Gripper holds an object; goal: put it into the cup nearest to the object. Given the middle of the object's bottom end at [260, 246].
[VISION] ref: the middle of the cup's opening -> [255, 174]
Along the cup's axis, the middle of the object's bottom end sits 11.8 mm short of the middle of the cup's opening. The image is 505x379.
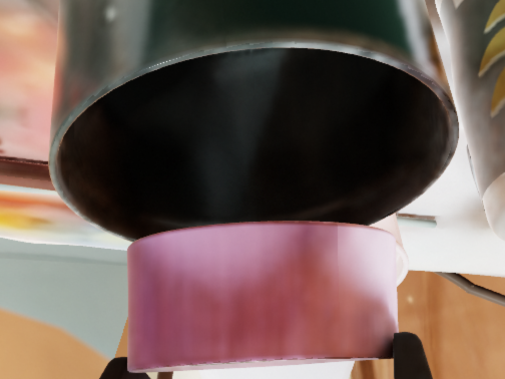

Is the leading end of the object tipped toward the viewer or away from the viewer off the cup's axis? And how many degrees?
toward, 14°
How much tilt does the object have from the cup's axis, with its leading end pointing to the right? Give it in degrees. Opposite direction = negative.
3
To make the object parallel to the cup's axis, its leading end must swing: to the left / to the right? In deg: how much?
left, 3°
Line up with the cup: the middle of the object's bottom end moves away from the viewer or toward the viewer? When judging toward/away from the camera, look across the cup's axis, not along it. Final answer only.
toward
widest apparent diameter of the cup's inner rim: 396 px
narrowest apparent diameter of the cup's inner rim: 199 px
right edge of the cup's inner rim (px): [449, 154]
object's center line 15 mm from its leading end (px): [264, 340]
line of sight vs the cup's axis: 61°
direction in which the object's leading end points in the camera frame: [-0.04, -0.99, 0.14]
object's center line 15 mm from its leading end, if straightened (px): [268, 336]
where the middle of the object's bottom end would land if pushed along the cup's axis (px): [253, 181]
